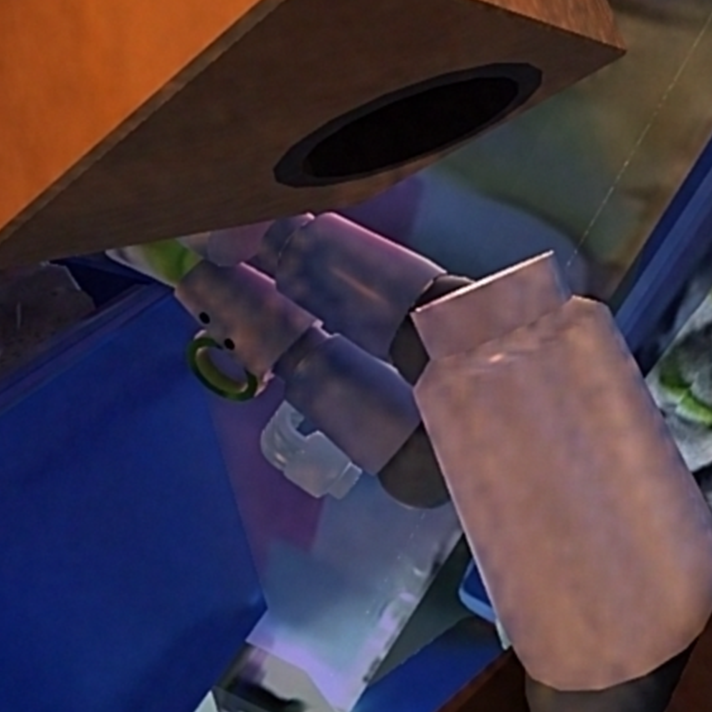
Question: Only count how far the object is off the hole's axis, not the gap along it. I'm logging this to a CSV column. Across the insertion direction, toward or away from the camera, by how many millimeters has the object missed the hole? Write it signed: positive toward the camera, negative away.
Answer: 6.6

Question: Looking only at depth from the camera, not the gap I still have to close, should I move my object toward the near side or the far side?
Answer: Toward the far side.
